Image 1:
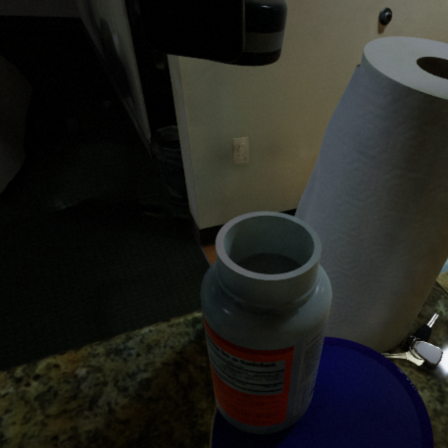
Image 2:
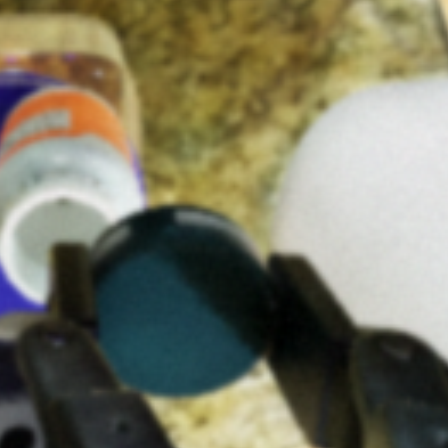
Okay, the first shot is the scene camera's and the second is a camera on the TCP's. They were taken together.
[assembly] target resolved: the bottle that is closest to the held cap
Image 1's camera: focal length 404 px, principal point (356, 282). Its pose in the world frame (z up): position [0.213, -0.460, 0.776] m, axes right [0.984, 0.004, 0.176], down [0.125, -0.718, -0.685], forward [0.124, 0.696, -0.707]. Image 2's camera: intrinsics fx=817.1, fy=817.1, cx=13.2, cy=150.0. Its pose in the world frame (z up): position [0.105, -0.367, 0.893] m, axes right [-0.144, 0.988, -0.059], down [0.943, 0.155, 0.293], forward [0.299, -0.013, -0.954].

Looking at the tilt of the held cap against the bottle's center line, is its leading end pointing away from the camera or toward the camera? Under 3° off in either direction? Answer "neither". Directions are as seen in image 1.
neither
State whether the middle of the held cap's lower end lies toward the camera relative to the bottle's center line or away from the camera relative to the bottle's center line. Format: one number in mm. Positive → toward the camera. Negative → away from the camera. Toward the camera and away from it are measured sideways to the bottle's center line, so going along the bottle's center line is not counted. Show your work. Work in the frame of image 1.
Image 1: leading end at (210, 35), bottle at (269, 242)
Image 2: leading end at (171, 284), bottle at (63, 250)
Let g be the gap along the axis, d the offset away from image 1's camera, and s the offset to the right in image 1
s ≈ -16.3 mm
In image 1 it looks 56.5 mm out along the axis: 0.75 g + 0.66 d + 0.05 s = 56.5
In image 2 it looks 22.4 mm across the axis (right is positive): 1.0 d + 0.04 s = 22.4
Solving: g = 56.1 mm, d = 23.1 mm
Answer: -23.1
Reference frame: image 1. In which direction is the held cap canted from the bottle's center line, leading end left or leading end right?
Left
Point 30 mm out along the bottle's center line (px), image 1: (272, 166)
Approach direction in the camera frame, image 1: [-0.18, 0.68, 0.71]
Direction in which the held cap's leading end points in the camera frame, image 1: [-0.30, 0.69, 0.66]
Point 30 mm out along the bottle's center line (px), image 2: (63, 299)
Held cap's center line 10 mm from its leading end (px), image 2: (177, 313)
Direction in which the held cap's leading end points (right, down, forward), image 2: [0.04, -0.42, 0.91]
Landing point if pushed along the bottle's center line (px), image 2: (145, 193)
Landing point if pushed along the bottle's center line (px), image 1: (222, 201)
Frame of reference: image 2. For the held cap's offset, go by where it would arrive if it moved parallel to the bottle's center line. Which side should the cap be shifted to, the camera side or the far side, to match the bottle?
The far side, 14.2 mm.
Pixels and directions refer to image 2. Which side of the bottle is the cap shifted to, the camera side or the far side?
The camera side, 14.2 mm.
